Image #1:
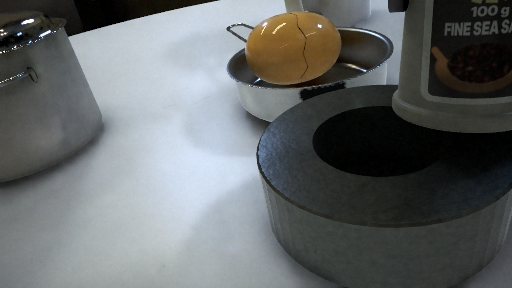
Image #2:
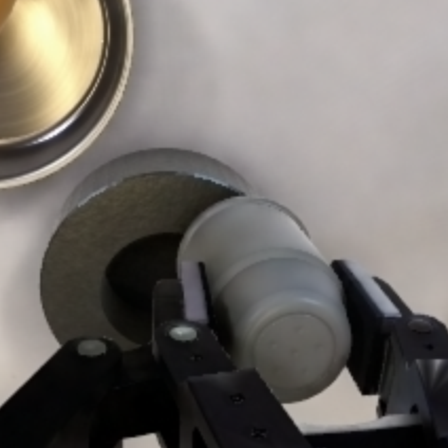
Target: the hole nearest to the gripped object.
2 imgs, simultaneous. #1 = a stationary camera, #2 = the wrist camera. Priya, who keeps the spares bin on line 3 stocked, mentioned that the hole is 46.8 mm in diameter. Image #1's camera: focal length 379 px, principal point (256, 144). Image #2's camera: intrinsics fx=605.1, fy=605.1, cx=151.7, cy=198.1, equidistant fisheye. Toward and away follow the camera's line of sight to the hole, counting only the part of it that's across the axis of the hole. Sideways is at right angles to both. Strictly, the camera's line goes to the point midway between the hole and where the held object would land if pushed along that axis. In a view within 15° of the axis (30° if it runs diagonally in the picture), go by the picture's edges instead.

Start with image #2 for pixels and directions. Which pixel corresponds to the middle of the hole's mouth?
(166, 294)
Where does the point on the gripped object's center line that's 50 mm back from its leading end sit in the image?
(275, 317)
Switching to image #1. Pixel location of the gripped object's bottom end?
(461, 109)
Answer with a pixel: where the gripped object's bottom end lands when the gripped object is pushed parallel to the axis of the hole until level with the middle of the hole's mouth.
(459, 122)
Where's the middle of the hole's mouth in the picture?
(376, 136)
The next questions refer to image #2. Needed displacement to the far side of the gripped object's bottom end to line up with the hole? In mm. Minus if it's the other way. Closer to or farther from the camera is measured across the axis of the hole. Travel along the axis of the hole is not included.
8.1
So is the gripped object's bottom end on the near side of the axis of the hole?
Yes
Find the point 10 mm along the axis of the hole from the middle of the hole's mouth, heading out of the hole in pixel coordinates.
(168, 308)
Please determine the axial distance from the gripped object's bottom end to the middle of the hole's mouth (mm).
5.6 mm
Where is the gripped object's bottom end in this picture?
(245, 262)
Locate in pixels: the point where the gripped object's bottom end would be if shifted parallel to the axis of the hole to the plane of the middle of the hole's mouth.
(242, 255)
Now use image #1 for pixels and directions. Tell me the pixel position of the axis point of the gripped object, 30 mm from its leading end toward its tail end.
(471, 20)
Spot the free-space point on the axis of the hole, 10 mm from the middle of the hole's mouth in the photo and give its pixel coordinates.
(376, 112)
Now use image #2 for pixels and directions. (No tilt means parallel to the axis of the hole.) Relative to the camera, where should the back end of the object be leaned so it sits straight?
Away from the camera
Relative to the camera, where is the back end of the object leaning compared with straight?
Toward the camera
